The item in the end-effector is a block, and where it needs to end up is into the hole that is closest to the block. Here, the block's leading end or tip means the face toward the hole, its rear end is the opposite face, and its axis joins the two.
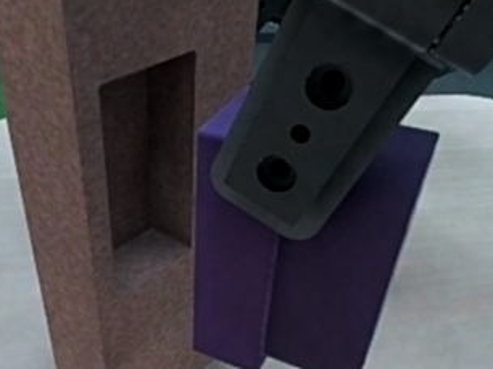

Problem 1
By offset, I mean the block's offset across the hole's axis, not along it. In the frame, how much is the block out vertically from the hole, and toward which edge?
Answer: 1.4 mm, toward the bottom edge
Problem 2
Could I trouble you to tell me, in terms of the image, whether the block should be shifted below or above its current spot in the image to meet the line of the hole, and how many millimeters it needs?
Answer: Above, 1.4 mm
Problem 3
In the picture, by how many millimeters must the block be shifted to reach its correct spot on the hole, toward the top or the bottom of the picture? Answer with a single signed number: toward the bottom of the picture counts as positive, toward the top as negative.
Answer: -1.4 mm
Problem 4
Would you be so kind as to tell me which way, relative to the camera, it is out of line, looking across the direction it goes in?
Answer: Toward the camera
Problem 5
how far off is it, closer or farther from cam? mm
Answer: closer, 1.8 mm
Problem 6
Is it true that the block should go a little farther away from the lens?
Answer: Yes
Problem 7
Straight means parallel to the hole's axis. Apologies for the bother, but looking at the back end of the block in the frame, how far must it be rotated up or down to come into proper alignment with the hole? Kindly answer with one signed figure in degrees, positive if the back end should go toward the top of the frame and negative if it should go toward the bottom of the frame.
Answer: -8.7°
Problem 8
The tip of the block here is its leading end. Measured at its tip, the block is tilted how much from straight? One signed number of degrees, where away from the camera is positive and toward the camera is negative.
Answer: -11.0°
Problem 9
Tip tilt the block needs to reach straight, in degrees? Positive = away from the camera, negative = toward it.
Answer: +11.0°
